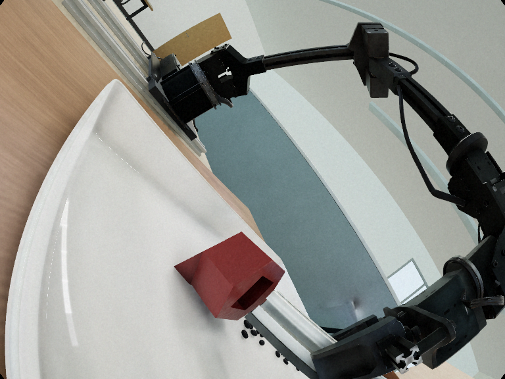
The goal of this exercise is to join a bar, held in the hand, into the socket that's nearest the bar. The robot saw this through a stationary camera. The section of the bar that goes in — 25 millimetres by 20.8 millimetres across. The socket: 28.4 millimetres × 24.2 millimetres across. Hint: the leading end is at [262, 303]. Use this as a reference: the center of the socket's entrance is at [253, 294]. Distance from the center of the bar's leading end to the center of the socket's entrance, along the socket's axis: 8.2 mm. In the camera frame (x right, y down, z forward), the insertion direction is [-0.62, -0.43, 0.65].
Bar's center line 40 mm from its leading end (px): [307, 345]
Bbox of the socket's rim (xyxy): [230, 275, 273, 310]
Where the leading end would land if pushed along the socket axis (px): [254, 295]
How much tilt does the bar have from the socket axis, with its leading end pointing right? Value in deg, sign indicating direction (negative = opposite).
-1
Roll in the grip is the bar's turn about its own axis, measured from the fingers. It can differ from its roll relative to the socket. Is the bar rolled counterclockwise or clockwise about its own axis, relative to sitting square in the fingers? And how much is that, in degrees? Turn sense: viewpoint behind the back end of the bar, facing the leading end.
Clockwise, 2 degrees
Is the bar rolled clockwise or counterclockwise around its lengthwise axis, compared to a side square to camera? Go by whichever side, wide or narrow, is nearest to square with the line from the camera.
Counterclockwise
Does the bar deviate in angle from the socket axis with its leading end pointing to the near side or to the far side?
Near side
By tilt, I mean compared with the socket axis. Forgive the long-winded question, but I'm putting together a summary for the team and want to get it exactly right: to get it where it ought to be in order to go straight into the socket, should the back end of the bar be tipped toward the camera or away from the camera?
Toward
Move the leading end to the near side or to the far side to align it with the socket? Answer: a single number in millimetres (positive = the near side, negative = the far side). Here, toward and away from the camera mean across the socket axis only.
2.4
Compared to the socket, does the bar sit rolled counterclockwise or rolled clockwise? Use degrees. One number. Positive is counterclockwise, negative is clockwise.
1
